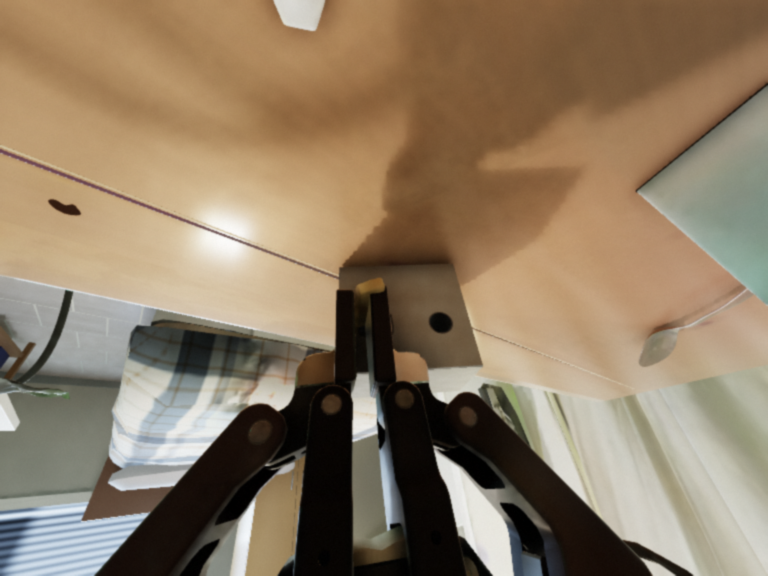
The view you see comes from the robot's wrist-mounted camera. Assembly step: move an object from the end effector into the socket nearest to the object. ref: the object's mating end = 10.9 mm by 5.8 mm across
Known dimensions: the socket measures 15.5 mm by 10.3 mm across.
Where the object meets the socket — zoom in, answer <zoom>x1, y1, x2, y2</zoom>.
<zoom>310, 240, 420, 350</zoom>
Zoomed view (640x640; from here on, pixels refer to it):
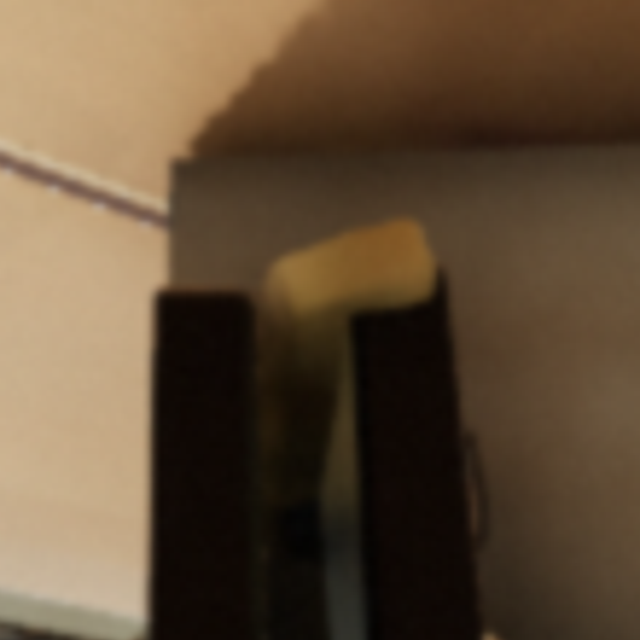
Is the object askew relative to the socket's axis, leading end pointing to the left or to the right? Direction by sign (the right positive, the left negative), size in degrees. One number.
-7
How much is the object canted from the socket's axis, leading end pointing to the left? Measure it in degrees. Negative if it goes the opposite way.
7
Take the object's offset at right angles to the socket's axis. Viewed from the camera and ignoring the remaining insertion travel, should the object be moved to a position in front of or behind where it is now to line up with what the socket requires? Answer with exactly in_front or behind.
in_front
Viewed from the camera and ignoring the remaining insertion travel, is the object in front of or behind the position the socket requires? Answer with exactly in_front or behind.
behind
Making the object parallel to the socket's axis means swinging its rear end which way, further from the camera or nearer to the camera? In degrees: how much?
Nearer, 4°
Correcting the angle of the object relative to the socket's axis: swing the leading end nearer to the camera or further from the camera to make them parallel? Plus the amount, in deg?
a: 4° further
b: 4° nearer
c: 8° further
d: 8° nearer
a
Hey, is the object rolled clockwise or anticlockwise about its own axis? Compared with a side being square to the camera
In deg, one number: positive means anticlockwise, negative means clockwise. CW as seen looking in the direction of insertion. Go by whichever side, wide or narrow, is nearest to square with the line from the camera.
28
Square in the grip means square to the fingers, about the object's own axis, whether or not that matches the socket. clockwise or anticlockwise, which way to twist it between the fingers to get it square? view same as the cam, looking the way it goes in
clockwise
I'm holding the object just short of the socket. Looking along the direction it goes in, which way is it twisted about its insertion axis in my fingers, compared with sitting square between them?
Counterclockwise
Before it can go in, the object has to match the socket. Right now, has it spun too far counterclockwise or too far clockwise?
counterclockwise
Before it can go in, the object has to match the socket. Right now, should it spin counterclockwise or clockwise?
clockwise
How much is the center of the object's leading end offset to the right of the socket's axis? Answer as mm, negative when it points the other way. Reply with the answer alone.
-4.9
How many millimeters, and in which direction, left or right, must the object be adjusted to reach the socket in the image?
4.9 mm, right
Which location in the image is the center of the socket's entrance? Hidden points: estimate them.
(377,498)
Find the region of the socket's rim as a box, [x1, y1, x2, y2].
[278, 438, 476, 557]
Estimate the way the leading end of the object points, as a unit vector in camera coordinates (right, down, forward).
[-0.15, 0.63, 0.76]
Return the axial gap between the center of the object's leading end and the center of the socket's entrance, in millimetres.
1.7 mm
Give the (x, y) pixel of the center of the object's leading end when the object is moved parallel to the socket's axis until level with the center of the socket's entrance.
(316,489)
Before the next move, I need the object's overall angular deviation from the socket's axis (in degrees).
8°
